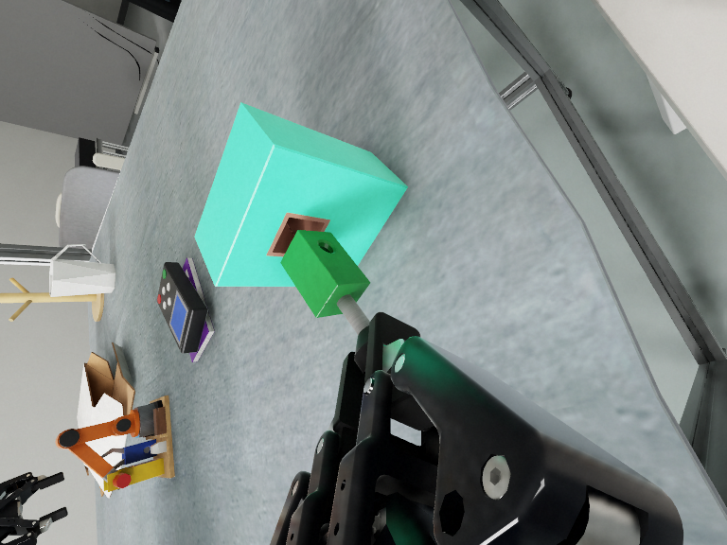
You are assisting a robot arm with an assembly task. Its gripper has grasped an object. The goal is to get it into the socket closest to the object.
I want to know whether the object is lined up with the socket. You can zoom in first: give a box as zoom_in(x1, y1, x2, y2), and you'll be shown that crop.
zoom_in(230, 160, 410, 340)
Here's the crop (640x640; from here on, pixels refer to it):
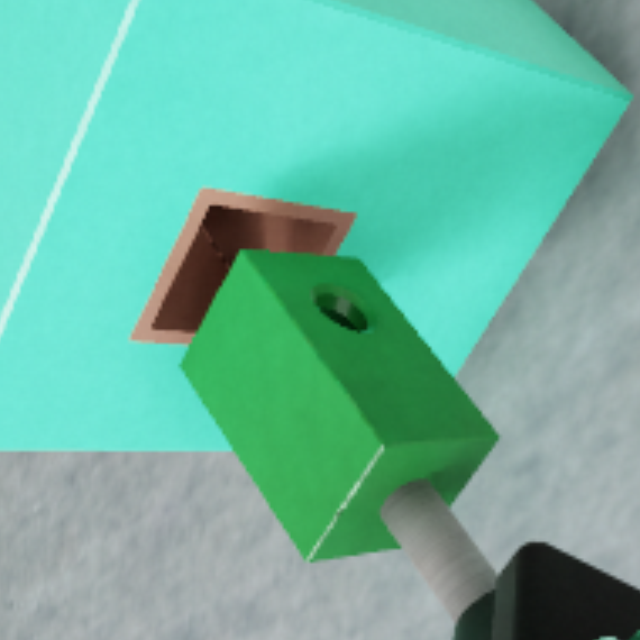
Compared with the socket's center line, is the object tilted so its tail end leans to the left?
No
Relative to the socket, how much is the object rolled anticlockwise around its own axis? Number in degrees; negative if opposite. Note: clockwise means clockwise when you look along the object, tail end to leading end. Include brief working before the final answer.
Across its leading end, its midline runs from (238, 365) to (302, 252)
Matched to the socket, that would run from (238, 365) to (302, 252)
So it's rolled about 0°
=> 0
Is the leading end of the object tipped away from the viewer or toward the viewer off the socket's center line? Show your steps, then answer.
Leading end at (269, 310)
50 mm back along its center line: (454, 568)
If it were straight, that would be at (438, 562)
The difference has a component of 14.8 px away from the viewer
At about 3.68 px/mm, that's 14.8 / 3.68 = 4.0 mm
Its tail end leans asin(4.0 / 50) = 5° that way, so its leading end points toward the viewer
=> Toward
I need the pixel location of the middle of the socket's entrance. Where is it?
(245, 276)
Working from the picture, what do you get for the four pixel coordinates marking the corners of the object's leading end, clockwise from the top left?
(240, 247), (359, 256), (295, 365), (177, 366)
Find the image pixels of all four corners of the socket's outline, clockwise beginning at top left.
(210, 203), (338, 224), (275, 339), (149, 329)
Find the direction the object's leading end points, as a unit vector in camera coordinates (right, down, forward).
[-0.55, -0.69, 0.47]
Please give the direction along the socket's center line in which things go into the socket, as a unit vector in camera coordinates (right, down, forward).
[-0.51, -0.67, 0.54]
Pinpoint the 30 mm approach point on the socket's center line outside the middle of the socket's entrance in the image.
(335, 410)
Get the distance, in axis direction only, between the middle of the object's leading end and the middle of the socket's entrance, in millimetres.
8.5
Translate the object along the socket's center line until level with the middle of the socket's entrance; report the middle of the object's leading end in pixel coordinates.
(245, 274)
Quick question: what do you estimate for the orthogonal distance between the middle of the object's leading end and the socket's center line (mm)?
0.3
